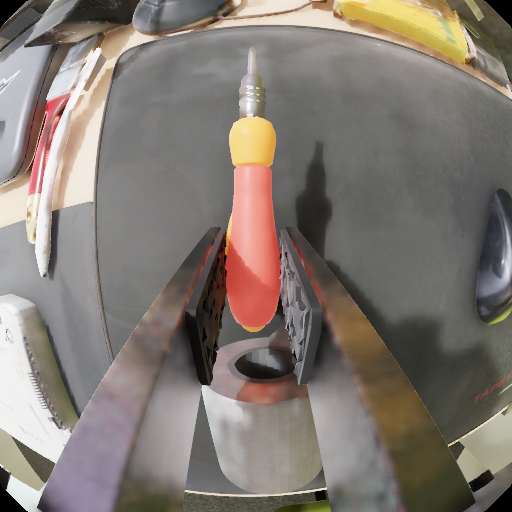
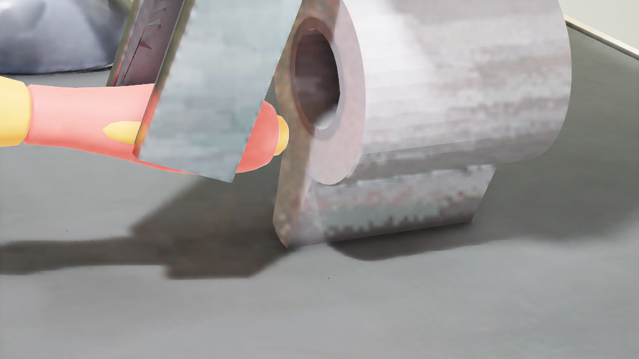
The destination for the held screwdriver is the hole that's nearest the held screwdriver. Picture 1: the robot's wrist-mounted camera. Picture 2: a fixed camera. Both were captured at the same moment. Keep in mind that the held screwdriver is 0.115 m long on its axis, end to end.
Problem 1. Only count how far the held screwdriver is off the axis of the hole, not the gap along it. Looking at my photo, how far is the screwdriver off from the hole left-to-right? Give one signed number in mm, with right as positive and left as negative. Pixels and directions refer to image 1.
-4.1 mm
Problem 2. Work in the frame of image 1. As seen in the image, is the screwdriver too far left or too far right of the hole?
Too far left
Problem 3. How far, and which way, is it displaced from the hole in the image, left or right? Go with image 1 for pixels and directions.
4.1 mm left
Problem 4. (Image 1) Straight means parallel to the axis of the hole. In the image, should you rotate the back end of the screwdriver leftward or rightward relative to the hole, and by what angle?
Leftward, 3°
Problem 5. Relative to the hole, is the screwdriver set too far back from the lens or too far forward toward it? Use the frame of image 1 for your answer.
Too far back from the lens, 11.7 mm.
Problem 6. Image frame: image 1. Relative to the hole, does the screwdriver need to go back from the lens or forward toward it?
Forward toward the lens, 11.7 mm.
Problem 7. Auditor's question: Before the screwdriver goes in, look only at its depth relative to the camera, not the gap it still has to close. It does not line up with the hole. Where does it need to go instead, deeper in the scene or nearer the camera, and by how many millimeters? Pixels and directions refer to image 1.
Nearer the camera, 11.7 mm
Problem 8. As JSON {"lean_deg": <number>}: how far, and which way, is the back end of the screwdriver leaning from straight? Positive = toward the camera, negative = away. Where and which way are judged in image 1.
{"lean_deg": 10}
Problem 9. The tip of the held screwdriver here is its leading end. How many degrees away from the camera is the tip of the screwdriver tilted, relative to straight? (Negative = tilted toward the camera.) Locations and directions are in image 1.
10°
